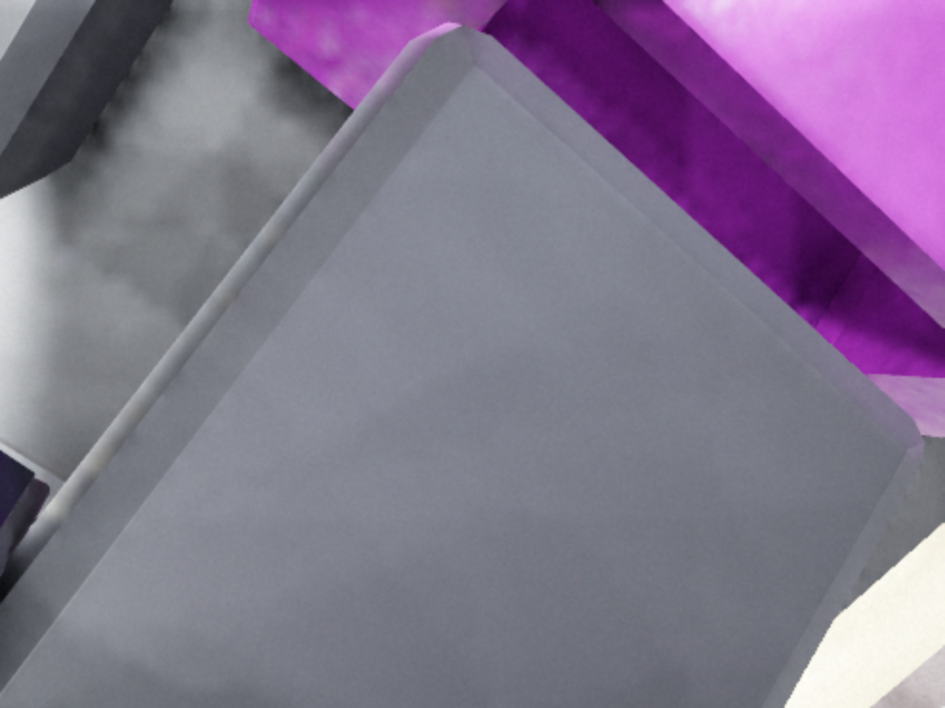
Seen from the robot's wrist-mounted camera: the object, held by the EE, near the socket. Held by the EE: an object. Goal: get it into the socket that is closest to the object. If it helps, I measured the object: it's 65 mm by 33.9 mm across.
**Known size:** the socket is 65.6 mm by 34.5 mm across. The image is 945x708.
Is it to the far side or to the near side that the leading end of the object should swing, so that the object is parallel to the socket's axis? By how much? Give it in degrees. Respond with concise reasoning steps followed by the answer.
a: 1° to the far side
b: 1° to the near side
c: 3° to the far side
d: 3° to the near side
Leading end at (642, 251)
50 mm back along its center line: (371, 654)
If it were straight, that would be at (374, 653)
The difference has a component of 3.7 px to the near side
At about 1.67 px/mm, that's 3.7 / 1.67 = 2.2 mm
Its tail end leans asin(2.2 / 50) = 3° that way, so its leading end points to the far side
=> d

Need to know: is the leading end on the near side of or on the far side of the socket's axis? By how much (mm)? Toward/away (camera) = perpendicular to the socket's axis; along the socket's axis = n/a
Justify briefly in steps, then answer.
Leading end at (642, 251), socket at (700, 212)
Gap along the axis ≈ 10.6 mm
Pushed straight in, it lands at (694, 173)
Its miss has a component of 30.5 px to the near side
Scale that way ≈ 3.92 px/mm
Offset = 30.5 / 3.92 = 7.8 mm
=> 7.8 mm to the near side

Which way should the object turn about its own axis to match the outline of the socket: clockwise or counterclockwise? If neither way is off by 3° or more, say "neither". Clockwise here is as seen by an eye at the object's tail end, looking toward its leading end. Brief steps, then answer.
Across its leading end, its midline runs from (417, 54) to (833, 419)
Matched to the socket, that would run from (418, 53) to (832, 419)
So it's rolled about 0°
=> neither

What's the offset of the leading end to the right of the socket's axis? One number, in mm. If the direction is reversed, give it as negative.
-3.0

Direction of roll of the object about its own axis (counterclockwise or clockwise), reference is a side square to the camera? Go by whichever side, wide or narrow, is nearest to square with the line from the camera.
clockwise
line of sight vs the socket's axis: 66°
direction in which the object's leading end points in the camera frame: [0.56, -0.80, 0.19]
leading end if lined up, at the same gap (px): (651, 285)
